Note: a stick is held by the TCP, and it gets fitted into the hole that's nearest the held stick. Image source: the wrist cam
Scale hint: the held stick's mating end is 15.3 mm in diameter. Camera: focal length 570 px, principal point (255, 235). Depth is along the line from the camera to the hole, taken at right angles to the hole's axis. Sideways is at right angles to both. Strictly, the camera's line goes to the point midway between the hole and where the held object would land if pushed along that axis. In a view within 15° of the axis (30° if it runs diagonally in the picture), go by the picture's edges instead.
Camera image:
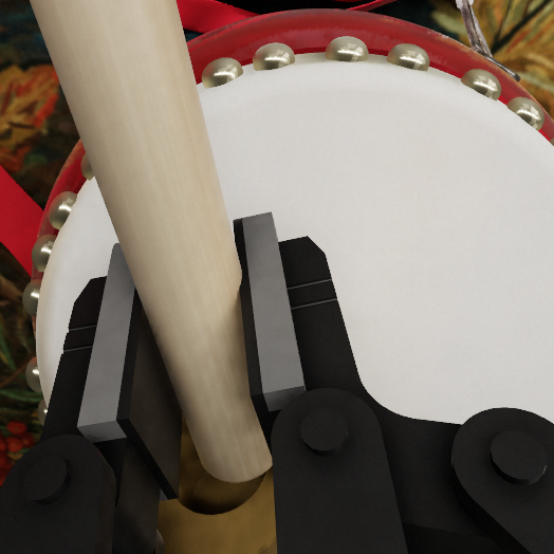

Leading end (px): (242, 450)
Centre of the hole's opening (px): (217, 461)
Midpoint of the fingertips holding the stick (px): (208, 292)
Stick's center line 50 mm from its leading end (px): (167, 204)
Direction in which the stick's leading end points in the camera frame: [0.20, 0.86, 0.47]
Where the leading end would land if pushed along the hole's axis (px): (245, 457)

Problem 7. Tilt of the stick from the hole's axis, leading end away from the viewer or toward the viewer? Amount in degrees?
Toward, 12.2 degrees

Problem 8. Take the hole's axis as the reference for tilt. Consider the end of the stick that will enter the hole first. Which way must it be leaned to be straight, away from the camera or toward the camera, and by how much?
Away from the camera, 12.2°
